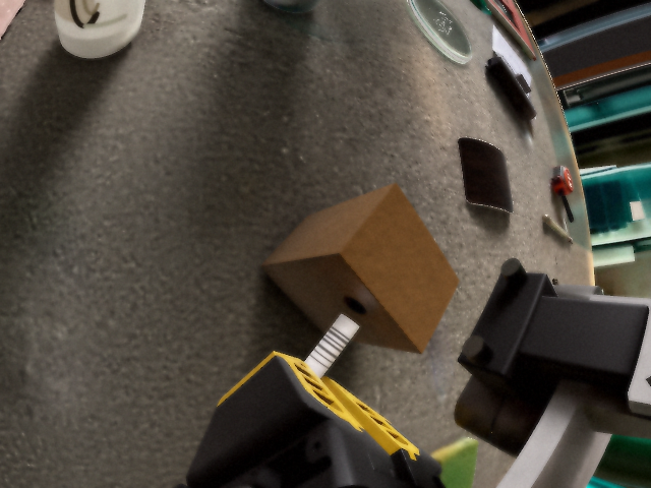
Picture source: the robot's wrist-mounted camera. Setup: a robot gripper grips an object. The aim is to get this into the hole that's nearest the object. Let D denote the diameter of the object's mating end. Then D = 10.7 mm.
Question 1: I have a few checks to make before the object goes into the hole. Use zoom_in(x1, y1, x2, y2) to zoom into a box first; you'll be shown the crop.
zoom_in(280, 270, 390, 380)
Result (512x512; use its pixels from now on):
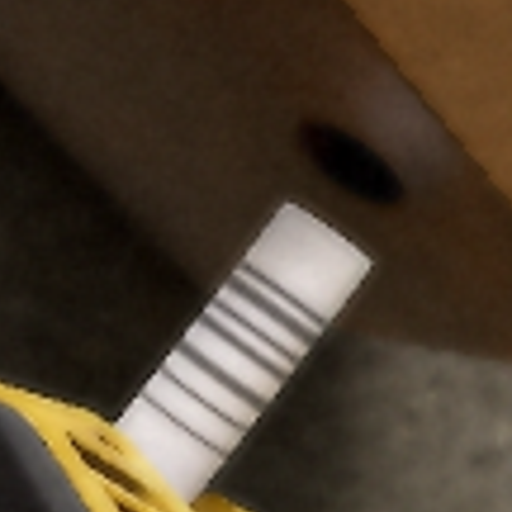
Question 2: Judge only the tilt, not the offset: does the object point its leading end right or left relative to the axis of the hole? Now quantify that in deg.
right, 1°
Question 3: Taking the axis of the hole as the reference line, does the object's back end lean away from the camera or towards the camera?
away
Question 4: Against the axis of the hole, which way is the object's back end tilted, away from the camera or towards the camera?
away
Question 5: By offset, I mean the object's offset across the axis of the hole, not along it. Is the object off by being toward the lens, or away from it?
Toward the lens, 5 mm.
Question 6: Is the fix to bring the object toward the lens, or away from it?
Away from the lens, 5 mm.
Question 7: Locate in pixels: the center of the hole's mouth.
(349, 164)
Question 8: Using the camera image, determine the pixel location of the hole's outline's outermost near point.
(363, 142)
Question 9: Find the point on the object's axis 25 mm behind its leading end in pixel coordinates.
(178, 431)
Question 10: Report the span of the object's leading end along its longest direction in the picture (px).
106 px
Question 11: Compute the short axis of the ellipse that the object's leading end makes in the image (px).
10 px
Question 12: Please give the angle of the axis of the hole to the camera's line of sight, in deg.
68°
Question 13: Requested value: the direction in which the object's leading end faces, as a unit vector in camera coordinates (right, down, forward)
[0.60, -0.76, 0.23]
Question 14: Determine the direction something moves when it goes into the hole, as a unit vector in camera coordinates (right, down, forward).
[0.58, -0.67, 0.47]
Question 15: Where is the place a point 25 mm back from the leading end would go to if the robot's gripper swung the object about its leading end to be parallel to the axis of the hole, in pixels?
(183, 431)
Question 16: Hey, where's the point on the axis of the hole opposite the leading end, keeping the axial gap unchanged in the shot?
(300, 232)
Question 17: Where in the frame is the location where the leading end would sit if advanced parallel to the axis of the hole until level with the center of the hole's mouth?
(378, 163)
